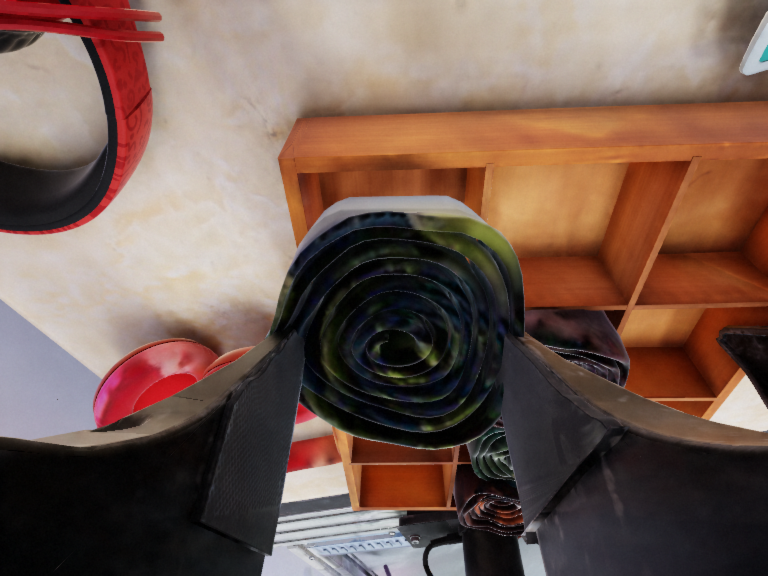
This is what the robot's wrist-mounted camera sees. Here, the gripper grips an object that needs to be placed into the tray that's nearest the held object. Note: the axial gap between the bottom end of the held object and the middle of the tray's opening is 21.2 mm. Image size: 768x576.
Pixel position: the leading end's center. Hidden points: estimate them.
(397, 282)
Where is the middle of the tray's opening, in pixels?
(393, 248)
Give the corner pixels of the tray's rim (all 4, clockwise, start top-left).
(296, 173), (486, 166), (470, 308), (322, 311)
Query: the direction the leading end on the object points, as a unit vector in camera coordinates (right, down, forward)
[0.04, -0.34, 0.94]
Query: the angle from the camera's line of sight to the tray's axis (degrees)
35
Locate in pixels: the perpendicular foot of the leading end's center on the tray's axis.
(393, 276)
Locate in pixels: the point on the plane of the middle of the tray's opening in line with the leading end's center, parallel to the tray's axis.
(397, 255)
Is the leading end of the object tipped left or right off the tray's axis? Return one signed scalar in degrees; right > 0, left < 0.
1
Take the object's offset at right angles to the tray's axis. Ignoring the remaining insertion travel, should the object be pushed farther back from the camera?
No.
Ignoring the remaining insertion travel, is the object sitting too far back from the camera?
Yes.
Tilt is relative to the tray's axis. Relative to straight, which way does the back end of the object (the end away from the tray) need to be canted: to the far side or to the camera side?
Far side
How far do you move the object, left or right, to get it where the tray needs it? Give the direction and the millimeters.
2.0 mm left
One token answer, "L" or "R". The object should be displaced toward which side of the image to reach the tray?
L
